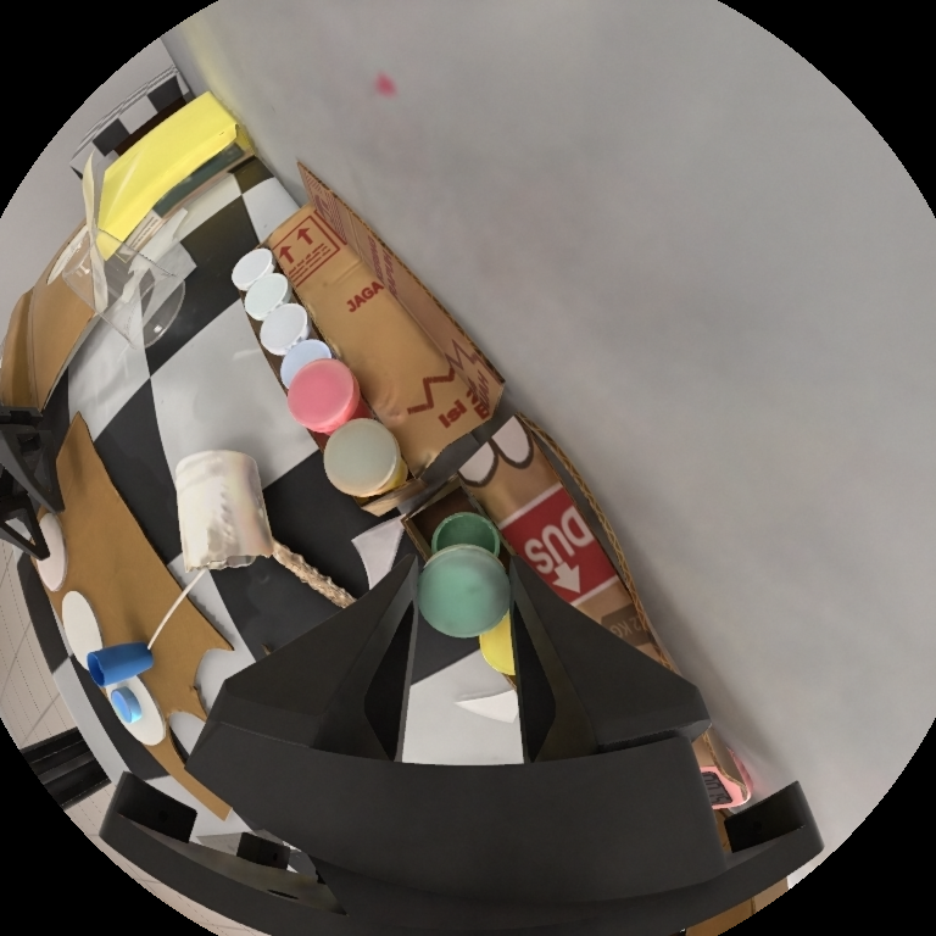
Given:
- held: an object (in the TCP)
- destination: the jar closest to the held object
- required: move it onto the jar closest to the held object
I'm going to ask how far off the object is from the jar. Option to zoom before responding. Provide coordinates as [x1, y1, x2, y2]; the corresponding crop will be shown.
[340, 470, 590, 720]
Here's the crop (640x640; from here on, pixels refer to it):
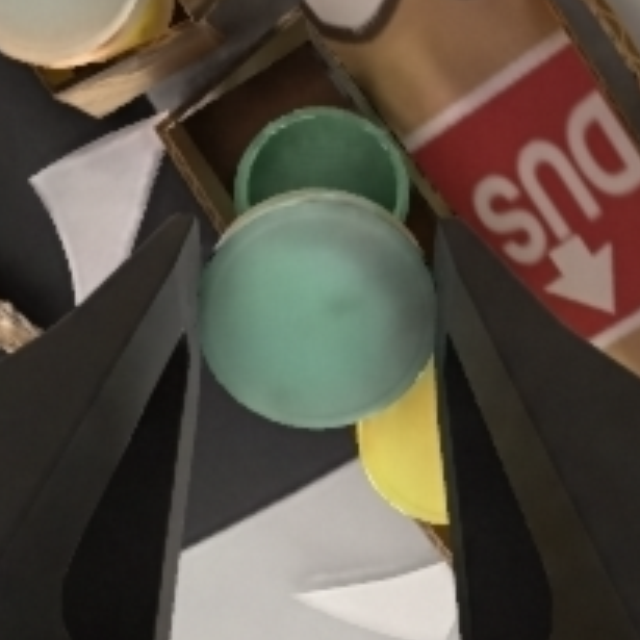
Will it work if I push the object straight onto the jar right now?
No. Tilt the object's rear end 6 degrees toward the top of the picture, pivoting on its leading end. Move the object 14 mm toward the top of the picture. Then guide it straight on.
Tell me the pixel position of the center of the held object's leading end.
(317, 300)
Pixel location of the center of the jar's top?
(321, 194)
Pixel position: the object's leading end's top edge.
(317, 187)
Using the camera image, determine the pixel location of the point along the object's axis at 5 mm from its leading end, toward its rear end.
(317, 310)
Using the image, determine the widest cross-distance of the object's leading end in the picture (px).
230 px
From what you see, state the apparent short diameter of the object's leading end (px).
215 px
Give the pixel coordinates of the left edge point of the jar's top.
(233, 194)
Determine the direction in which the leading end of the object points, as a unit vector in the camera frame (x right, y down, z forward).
[0.00, 0.04, 1.00]
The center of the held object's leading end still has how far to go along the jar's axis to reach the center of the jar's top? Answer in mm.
Hard to tell from nearly end-on: probably 2 to 17 mm. A side view would settle it.
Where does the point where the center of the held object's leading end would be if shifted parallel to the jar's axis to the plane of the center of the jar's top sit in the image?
(318, 287)
